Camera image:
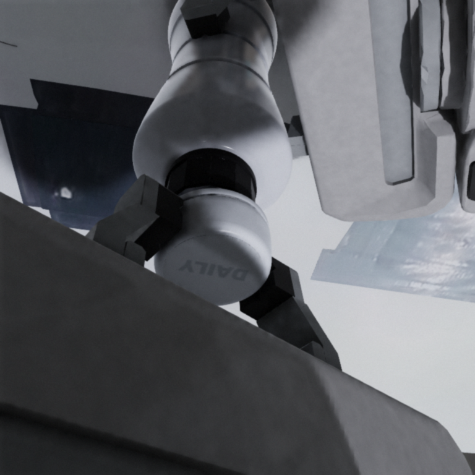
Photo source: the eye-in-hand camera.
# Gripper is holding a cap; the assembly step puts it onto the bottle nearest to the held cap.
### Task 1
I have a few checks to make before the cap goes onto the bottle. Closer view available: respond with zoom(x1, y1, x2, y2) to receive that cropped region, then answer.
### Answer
zoom(120, 90, 320, 290)
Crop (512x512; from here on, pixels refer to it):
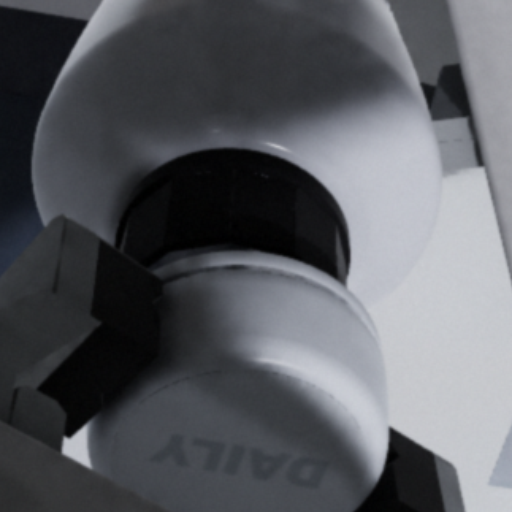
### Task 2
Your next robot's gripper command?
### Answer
Tilt the cap's rear end 3.5° to the left and 4.2° further from the camera, pivoting on its leading end. Move the cap 1.8 mm to the left. Then push it straight on.
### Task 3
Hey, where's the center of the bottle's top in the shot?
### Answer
[227, 330]
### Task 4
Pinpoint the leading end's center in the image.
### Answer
[237, 367]
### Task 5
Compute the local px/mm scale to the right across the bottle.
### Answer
7.0
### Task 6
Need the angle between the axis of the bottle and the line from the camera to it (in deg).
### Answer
43.7°
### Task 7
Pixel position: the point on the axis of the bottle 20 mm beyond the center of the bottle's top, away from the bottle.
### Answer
[218, 435]
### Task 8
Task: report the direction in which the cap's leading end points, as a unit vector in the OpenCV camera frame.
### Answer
[-0.05, -0.67, 0.74]
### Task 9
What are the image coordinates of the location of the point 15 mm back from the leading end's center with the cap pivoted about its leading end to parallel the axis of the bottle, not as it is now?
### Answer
[231, 449]
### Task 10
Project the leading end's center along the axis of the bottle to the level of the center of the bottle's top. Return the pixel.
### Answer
[240, 331]
